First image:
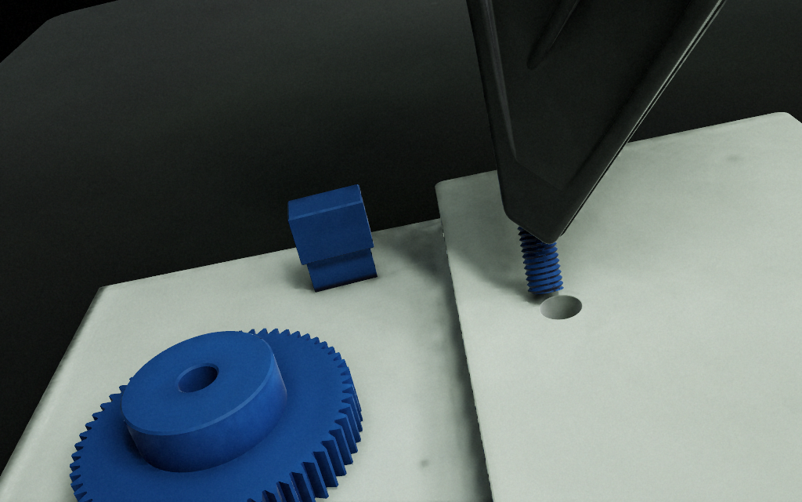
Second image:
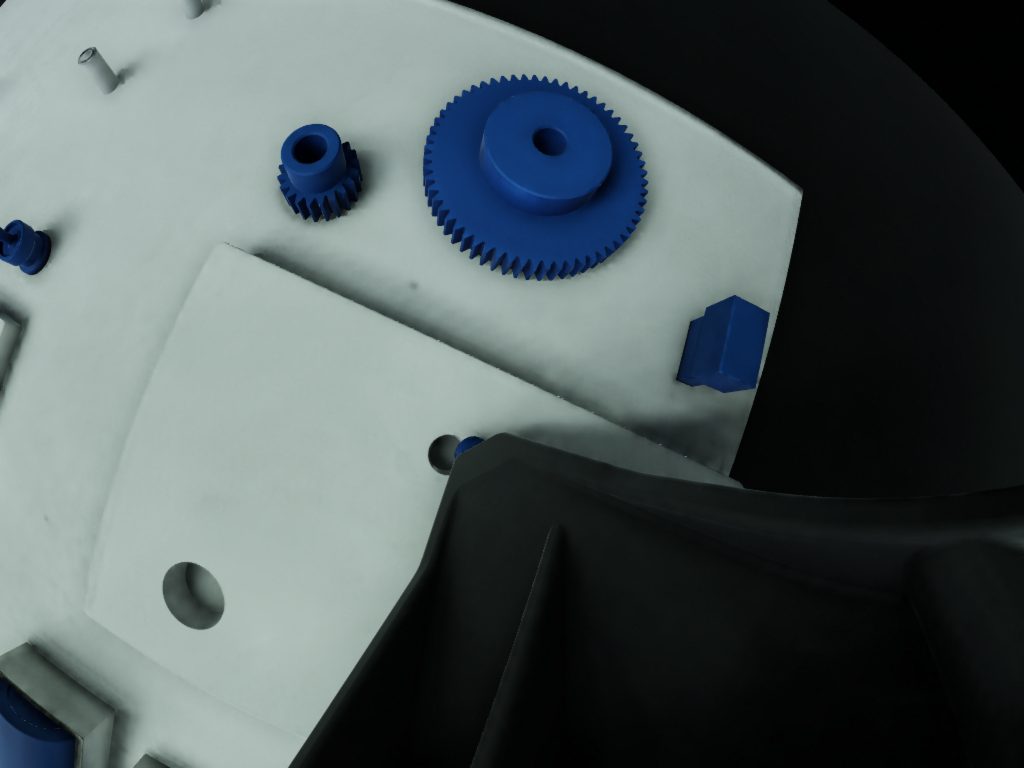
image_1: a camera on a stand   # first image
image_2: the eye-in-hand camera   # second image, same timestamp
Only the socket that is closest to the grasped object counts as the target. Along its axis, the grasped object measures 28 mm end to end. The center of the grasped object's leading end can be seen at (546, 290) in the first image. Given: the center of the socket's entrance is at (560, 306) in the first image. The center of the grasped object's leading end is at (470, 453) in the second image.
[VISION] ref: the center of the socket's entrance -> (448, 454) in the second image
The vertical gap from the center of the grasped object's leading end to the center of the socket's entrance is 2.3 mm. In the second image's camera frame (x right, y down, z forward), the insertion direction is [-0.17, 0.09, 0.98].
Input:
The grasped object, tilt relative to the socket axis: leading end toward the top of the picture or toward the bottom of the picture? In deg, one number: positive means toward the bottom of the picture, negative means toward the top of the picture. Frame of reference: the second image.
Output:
-11
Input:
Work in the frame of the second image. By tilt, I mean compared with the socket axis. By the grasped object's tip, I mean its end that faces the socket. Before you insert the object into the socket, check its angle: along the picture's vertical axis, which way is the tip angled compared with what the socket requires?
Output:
Up
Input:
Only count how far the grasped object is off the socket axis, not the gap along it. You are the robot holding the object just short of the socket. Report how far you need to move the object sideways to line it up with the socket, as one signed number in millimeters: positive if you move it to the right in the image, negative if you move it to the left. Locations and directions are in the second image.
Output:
-4.5 mm
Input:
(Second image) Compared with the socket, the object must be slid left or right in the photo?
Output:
Left
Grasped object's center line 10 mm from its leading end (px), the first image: (538, 246)
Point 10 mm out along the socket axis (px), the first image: (555, 268)
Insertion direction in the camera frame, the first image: [0.20, 0.85, 0.49]
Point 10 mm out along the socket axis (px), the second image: (451, 457)
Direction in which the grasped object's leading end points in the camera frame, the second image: [-0.52, -0.11, 0.85]
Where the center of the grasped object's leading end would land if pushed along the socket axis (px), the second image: (469, 453)
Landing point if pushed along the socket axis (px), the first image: (547, 298)
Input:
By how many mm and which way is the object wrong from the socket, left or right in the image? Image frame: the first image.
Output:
2.7 mm left
